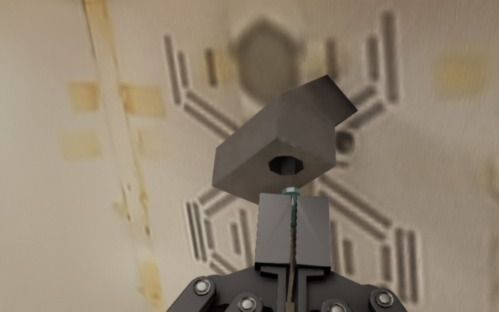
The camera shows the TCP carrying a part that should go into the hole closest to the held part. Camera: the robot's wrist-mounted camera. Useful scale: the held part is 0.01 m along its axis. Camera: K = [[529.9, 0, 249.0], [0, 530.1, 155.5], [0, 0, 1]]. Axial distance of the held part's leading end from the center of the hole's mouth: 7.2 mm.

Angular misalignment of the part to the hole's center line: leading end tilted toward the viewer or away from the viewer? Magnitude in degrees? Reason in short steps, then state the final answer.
If it were straight, the part would be seen about 59° from end-on
It's seen about 64° from end-on
Its back end leans 64 - 59 = 5° away from the viewer, so its leading end points toward the viewer
So: 5 degrees toward
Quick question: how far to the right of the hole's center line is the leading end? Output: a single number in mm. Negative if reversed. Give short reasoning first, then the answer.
Leading end at (291, 189), hole at (285, 165)
Gap along the axis ≈ 7.2 mm
Pushed straight in, it lands at (291, 166)
Its miss has a component of 6.1 px to the right
Scale that way ≈ 3.82 px/mm
Offset = 6.1 / 3.82 = 1.6 mm
So: 1.6
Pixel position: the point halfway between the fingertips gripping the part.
(292, 202)
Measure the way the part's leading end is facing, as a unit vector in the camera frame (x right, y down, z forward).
[0.00, -0.87, 0.50]
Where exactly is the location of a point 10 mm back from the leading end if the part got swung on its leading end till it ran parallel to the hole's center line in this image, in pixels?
(290, 225)
